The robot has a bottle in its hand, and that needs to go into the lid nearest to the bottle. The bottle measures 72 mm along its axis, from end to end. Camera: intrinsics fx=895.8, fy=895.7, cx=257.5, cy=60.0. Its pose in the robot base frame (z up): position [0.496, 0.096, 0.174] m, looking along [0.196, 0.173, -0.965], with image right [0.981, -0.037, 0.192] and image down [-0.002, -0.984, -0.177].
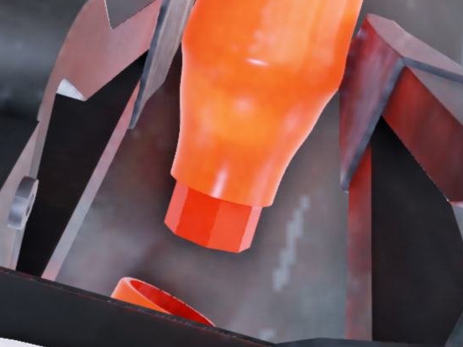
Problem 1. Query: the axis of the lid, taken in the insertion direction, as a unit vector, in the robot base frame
[-0.51, -0.85, -0.12]
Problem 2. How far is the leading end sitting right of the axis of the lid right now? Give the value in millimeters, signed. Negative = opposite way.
-0.8
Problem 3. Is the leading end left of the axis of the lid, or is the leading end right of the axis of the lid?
Left
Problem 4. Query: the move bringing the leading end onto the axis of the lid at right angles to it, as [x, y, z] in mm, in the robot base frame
[0.5, -0.5, 1.4]
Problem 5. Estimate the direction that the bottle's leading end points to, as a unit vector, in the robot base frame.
[-0.28, -0.92, -0.29]
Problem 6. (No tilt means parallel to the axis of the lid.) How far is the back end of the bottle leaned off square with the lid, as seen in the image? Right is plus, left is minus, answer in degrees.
-12°
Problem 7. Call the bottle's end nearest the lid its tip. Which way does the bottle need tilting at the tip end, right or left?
Left
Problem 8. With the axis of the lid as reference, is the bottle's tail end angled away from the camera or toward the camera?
Toward
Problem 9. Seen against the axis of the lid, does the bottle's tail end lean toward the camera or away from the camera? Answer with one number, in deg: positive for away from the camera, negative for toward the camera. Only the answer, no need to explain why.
-12
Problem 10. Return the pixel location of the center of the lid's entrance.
(172, 305)
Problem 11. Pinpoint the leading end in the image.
(206, 235)
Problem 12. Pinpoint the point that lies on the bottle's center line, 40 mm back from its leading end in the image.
(273, 20)
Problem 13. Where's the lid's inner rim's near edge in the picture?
(168, 312)
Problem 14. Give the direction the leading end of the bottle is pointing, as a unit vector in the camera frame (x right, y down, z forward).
[-0.30, 0.95, 0.07]
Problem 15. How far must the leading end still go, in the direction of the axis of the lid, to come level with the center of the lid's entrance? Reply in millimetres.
13.3 mm
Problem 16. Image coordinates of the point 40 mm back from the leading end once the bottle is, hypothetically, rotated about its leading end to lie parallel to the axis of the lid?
(315, 42)
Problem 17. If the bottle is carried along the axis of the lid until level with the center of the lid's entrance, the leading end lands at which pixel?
(169, 301)
